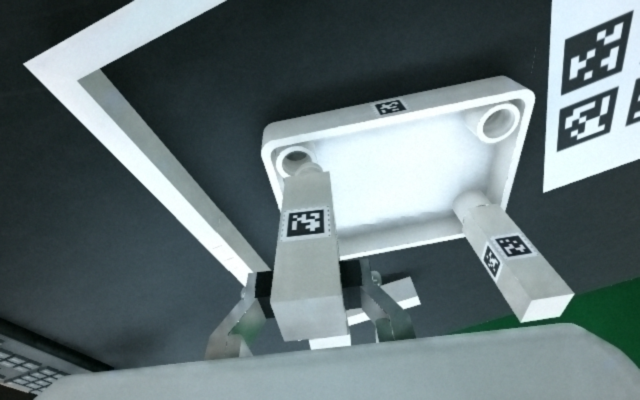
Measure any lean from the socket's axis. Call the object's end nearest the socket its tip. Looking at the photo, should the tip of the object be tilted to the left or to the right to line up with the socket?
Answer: To the left.
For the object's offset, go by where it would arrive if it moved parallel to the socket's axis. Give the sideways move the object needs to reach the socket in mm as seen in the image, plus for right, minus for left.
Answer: -9 mm
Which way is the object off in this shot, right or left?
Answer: It's off to the right.
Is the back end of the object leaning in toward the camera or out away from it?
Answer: toward
